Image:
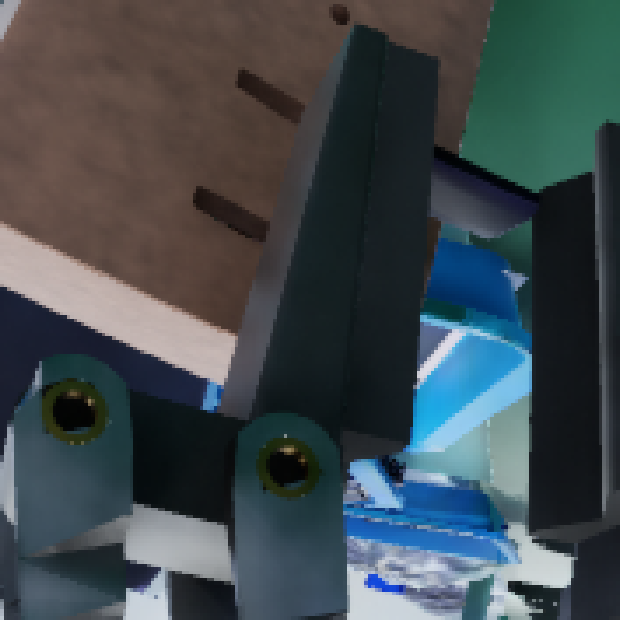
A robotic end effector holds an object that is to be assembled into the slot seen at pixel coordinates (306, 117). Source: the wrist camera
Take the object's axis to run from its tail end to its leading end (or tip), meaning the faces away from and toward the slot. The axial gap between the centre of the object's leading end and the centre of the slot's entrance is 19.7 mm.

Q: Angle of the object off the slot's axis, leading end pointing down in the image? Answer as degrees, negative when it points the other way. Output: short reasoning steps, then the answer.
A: Leading end at [418, 205]
10 mm back along its center line: [453, 183]
If it were straight, that would be at [459, 191]
The difference has a component of 9.6 px up in the image
At about 6.64 px/mm, that's 9.6 / 6.64 = 1.4 mm
Its tail end leans asin(1.4 / 10) = 8° that way, so its leading end points down in the image
Final answer: 8

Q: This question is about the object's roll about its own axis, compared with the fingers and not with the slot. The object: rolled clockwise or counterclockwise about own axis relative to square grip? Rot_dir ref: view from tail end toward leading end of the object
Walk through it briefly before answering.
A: Across its leading end, its midline runs from [343, 171] to [489, 237]
Square in the fingers, that would run from [342, 175] to [489, 233]
So it's rolled about 3° clockwise
Final answer: clockwise
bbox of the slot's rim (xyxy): [235, 68, 373, 159]
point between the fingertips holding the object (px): [490, 140]
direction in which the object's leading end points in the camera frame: [-0.49, 0.38, 0.78]
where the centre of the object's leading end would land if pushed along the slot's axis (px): [348, 230]
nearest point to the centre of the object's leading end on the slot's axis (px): [372, 82]
